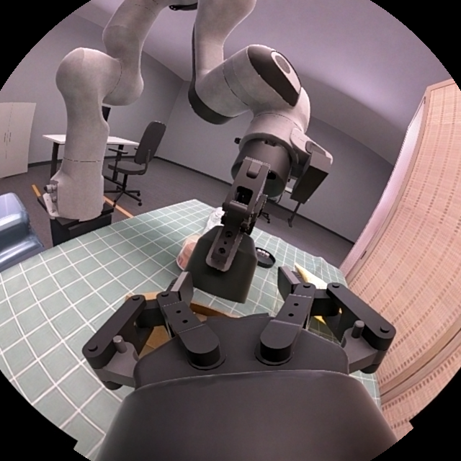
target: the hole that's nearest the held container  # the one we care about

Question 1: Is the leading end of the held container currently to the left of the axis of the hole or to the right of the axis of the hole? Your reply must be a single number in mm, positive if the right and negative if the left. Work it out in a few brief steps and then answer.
Leading end at (212, 291), hole at (208, 314)
Gap along the axis ≈ 25.3 mm
Pushed straight in, it lands at (205, 311)
Its miss has a component of 3.8 px to the left
Scale that way ≈ 0.92 px/mm
Offset = 3.8 / 0.92 = 4.1 mm
Answer: -4.1
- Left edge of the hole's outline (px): (174, 301)
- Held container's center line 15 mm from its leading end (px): (217, 278)
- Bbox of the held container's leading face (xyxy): [179, 278, 245, 303]
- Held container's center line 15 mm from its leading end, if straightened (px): (217, 278)
